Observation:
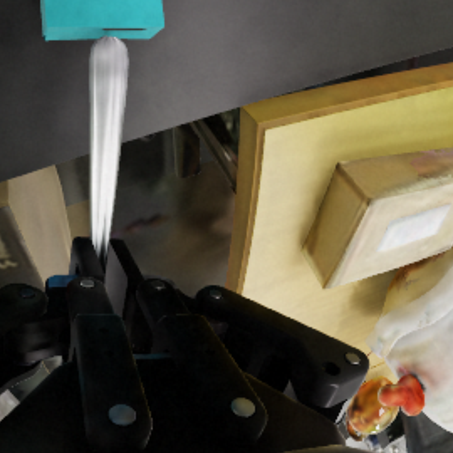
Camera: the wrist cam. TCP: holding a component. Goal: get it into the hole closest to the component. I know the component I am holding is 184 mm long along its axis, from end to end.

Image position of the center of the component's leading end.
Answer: x=109, y=36
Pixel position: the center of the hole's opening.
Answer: x=124, y=29
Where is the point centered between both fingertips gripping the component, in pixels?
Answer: x=94, y=261
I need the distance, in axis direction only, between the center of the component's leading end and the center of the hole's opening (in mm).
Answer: 2.5 mm
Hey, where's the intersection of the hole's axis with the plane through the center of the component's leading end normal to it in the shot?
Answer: x=125, y=35
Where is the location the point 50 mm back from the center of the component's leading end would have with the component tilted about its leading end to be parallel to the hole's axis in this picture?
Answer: x=119, y=166
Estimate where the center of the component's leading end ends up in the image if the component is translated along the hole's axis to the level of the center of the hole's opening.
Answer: x=109, y=30
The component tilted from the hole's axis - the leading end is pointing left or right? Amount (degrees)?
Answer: right, 6 deg
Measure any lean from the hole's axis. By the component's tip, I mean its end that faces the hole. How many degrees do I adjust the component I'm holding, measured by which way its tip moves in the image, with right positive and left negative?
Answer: -6°
